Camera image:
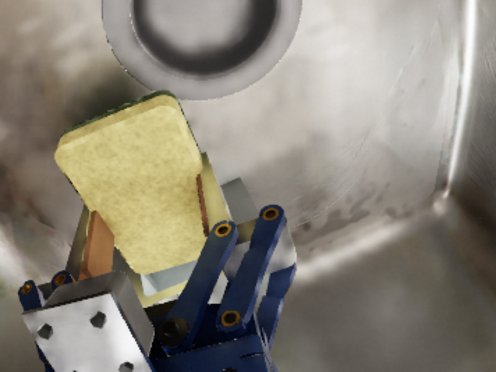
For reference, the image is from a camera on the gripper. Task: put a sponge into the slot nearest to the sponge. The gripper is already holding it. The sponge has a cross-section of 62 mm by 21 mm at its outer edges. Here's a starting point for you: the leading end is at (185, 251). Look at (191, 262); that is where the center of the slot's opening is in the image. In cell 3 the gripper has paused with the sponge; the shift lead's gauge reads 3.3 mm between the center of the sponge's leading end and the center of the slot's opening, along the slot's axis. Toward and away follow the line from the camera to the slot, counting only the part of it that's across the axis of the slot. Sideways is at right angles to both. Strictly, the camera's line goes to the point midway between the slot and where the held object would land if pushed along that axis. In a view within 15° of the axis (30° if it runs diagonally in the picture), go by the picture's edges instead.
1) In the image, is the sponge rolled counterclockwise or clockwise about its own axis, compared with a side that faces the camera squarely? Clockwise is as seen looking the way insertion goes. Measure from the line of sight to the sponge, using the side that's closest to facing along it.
Clockwise

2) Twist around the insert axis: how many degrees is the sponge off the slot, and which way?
8°, clockwise

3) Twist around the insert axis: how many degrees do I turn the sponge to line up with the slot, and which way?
8°, counterclockwise

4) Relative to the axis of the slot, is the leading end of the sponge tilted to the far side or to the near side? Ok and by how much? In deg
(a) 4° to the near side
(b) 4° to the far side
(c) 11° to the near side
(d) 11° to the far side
a

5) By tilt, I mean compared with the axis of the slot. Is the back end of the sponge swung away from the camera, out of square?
Yes

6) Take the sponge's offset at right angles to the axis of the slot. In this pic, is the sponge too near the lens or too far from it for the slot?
Too far
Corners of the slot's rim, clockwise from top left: (139, 267), (235, 226), (247, 254), (145, 297)
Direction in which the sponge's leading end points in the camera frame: [0.34, 0.74, 0.57]
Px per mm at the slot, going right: 1.7
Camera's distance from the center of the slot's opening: 23.4 cm
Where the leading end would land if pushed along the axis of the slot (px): (187, 255)
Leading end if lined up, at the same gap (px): (189, 258)
